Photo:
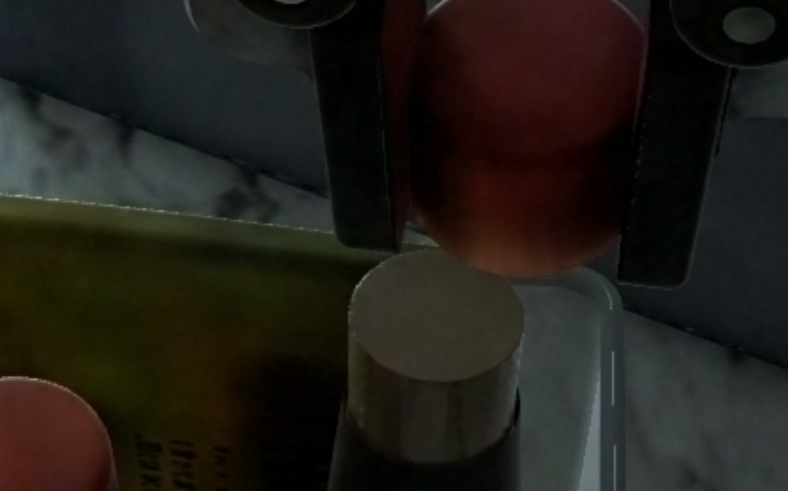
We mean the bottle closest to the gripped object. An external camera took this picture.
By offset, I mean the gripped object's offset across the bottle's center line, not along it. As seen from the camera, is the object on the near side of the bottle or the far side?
near

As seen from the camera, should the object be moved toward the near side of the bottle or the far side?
far

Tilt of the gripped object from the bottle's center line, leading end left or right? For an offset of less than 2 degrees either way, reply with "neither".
neither

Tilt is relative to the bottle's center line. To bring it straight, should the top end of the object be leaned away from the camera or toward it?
Lean it 9 degrees away from the camera.

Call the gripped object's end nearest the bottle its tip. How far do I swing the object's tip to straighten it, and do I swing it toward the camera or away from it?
9°, toward the camera

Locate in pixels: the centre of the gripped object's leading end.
(523, 179)

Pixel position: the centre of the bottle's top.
(436, 312)

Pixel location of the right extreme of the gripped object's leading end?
(644, 186)

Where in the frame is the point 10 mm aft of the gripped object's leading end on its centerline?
(528, 122)

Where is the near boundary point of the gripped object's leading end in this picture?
(518, 278)

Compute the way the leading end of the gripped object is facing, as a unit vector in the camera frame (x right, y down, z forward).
[0.11, 0.57, 0.82]

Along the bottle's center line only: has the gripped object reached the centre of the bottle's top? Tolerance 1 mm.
no

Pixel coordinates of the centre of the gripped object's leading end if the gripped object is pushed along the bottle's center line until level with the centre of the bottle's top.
(507, 345)

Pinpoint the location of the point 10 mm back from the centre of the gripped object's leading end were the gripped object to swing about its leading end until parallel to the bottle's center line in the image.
(530, 112)

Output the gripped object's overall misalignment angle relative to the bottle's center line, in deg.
9 degrees
